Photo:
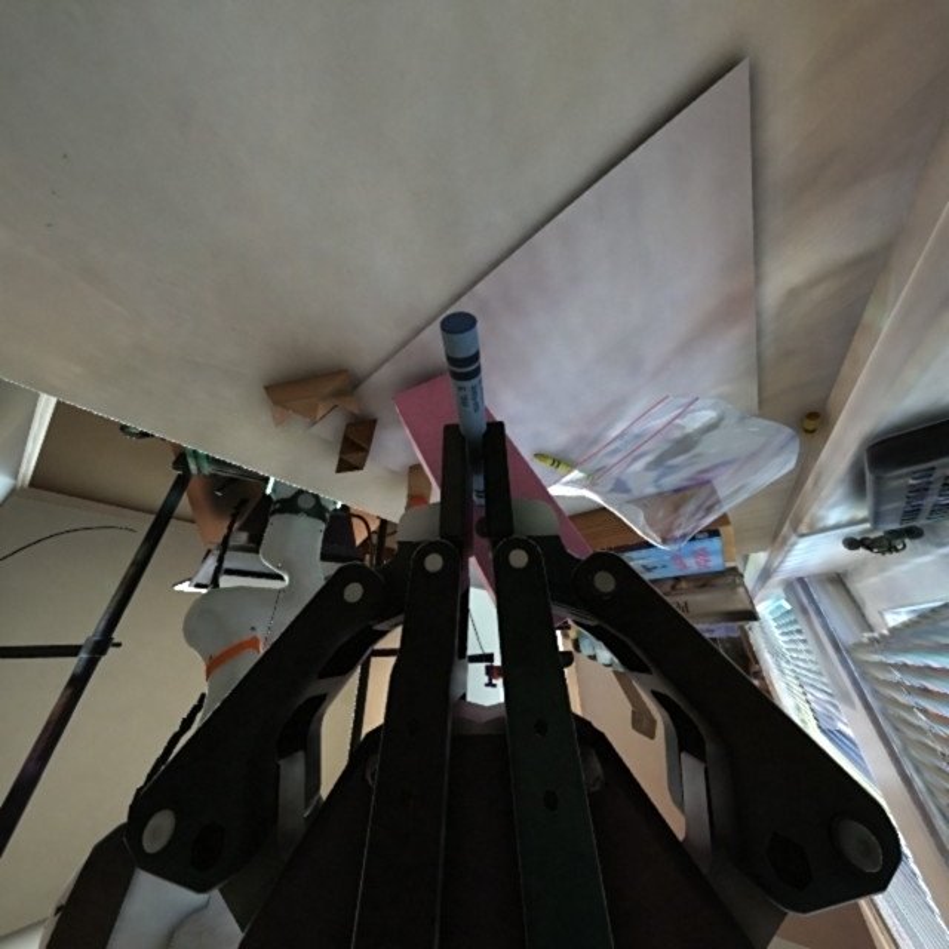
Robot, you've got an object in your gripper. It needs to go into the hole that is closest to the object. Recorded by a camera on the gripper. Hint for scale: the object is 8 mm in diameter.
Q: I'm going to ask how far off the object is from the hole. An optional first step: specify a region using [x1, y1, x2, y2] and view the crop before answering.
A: [390, 460, 540, 610]
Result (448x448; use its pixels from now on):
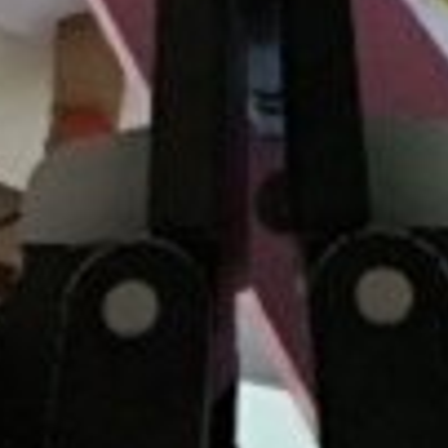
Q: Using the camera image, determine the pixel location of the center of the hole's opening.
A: [288, 201]
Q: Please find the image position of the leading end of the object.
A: [284, 149]
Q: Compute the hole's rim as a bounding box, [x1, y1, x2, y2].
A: [260, 174, 317, 229]
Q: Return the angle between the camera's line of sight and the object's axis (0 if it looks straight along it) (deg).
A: 26
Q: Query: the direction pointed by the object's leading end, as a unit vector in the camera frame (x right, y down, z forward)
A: [0.09, 0.53, 0.84]
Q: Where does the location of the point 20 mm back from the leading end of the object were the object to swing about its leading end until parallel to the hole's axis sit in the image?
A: [277, 91]
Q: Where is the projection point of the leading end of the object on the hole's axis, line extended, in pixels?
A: [287, 193]
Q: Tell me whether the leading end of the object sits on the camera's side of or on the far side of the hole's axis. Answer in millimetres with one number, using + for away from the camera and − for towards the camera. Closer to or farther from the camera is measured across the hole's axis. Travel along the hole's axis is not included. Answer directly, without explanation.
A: 7.2
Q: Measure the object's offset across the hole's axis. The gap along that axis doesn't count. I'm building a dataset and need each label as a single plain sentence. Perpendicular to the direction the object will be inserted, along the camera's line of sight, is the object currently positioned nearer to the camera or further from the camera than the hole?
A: It is positioned further from the camera.
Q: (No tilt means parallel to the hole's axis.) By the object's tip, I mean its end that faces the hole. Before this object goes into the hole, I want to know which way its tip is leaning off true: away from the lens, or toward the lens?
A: Toward the lens
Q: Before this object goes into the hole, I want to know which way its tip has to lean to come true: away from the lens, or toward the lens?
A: Away from the lens
